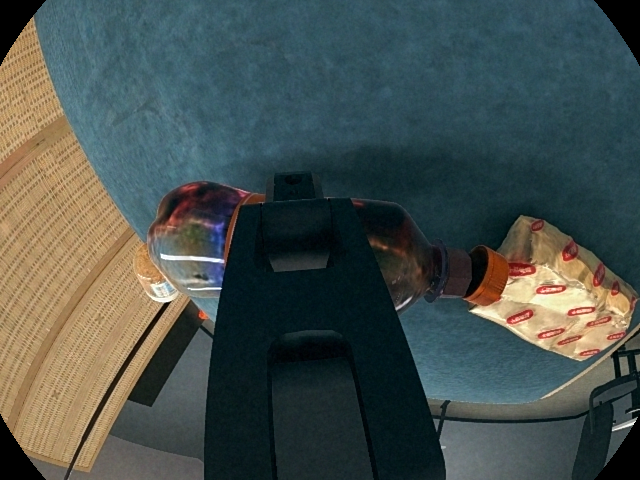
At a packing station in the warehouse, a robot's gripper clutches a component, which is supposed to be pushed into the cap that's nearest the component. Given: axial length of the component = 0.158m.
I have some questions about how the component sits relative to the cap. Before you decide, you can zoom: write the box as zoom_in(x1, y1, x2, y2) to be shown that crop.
zoom_in(350, 180, 520, 350)
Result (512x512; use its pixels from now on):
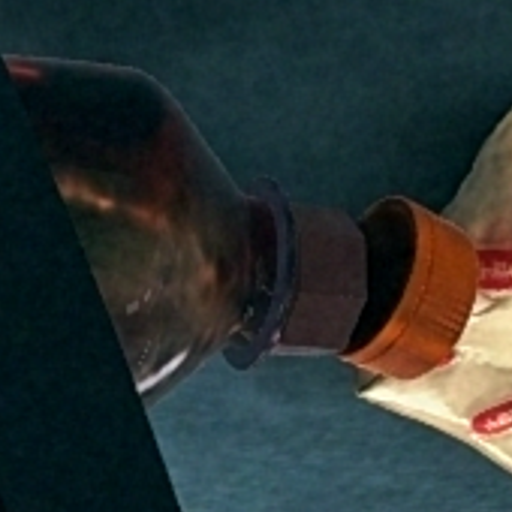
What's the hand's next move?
Swing the component's rear end 15° up in the image and 2° away from the camera, pivoting on its leading end. Shift the component 3.9 mm up in the image and 5.1 mm away from the camera. Then push it straight in.
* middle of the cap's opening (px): x=366, y=275
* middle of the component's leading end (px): x=332, y=284
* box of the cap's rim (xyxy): [325, 205, 410, 346]
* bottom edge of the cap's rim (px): x=335, y=344
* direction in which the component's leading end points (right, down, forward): [0.99, 0.13, -0.09]
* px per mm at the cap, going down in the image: 5.6
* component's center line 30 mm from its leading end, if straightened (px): x=180, y=217
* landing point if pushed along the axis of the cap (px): x=369, y=301
